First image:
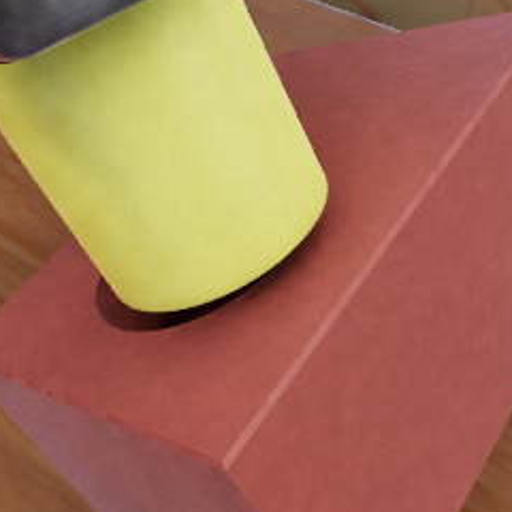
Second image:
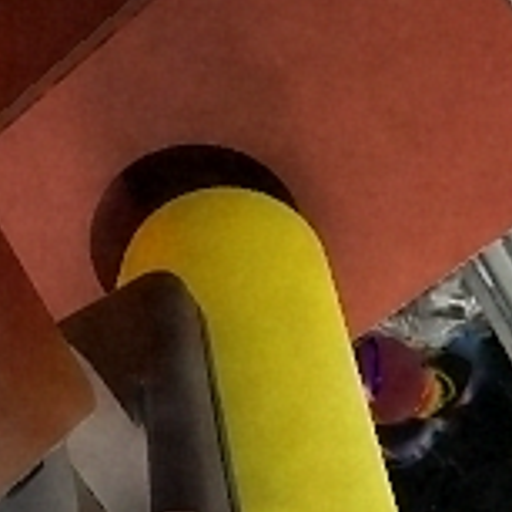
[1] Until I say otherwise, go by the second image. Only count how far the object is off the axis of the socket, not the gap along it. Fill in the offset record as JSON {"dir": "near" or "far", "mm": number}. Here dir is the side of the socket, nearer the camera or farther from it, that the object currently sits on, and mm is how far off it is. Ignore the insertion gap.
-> {"dir": "far", "mm": 4.2}
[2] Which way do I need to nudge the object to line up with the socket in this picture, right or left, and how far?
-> Left, 4.1 mm
